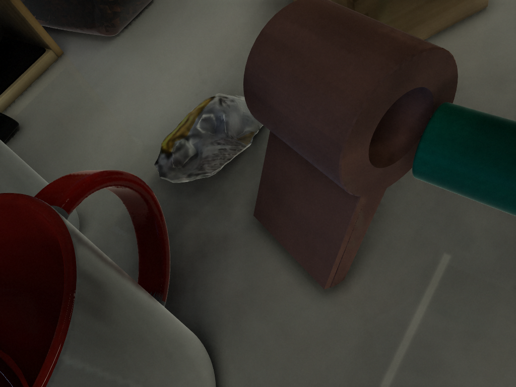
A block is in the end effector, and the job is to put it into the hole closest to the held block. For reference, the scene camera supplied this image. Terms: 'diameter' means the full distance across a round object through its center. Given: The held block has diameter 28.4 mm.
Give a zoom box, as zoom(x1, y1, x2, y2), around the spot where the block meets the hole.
zoom(266, 10, 516, 260)
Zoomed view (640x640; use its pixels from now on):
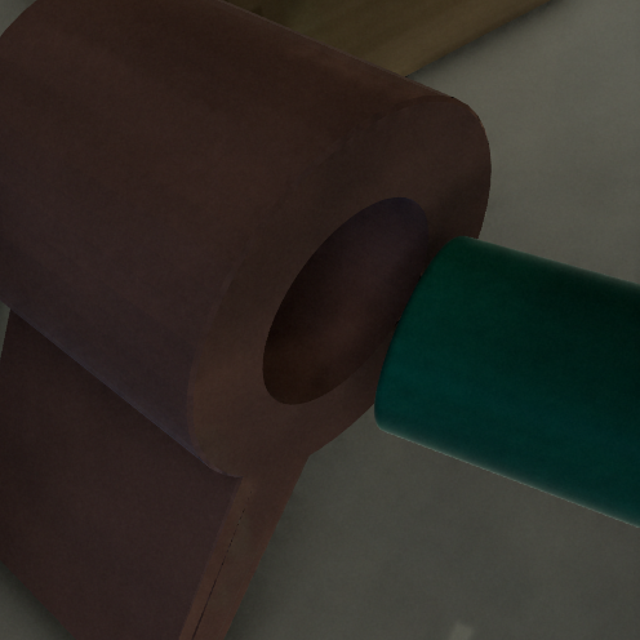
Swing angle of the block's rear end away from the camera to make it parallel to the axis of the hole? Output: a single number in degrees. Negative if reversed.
-11
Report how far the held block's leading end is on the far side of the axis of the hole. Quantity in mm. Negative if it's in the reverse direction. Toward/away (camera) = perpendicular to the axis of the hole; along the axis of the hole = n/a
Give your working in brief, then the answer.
Leading end at (417, 333), hole at (347, 306)
Gap along the axis ≈ 7.2 mm
Pushed straight in, it lands at (376, 309)
Its miss has a component of 26.3 px farther from the camera
Scale that way ≈ 3.26 px/mm
Offset = 26.3 / 3.26 = 8.1 mm
=> +8.1
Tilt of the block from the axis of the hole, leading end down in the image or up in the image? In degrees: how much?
12 degrees down
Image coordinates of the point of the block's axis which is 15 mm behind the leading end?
(528, 370)
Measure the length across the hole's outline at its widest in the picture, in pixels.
242
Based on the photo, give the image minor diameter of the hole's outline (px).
108
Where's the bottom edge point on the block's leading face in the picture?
(376, 428)
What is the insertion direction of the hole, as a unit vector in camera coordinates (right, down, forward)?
[-0.57, -0.56, 0.60]
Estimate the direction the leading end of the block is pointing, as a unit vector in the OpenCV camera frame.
[-0.78, -0.38, 0.50]
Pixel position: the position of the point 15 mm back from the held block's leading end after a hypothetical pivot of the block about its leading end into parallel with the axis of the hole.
(511, 389)
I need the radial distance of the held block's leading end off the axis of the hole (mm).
8.2
